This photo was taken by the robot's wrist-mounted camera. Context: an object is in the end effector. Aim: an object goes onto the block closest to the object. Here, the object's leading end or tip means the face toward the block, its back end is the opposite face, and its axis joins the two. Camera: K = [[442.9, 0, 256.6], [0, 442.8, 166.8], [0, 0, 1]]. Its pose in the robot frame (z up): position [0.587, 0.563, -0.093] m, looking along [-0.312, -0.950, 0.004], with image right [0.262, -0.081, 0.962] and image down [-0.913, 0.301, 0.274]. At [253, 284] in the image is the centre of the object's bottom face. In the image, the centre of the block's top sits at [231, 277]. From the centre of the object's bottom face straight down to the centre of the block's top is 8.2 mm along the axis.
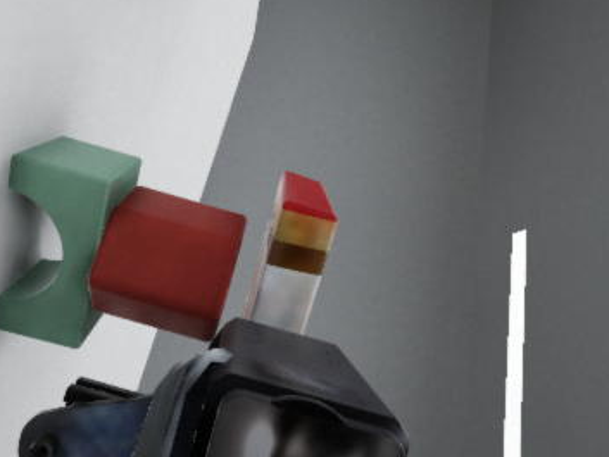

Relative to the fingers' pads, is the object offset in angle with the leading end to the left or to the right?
left
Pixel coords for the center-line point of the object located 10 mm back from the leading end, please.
[281, 291]
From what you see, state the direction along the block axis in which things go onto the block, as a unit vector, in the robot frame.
[0.00, 0.00, -1.00]
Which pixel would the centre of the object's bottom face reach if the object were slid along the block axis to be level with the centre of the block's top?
[230, 277]
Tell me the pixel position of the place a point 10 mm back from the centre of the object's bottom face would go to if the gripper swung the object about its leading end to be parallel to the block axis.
[281, 291]
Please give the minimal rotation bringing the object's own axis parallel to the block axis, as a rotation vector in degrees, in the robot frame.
[0, -1, 0]
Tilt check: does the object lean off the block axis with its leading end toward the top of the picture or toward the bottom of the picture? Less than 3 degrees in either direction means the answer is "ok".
ok
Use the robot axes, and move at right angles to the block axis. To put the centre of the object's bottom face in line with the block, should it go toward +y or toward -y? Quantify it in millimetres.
2.9 mm +y
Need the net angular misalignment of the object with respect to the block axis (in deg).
1
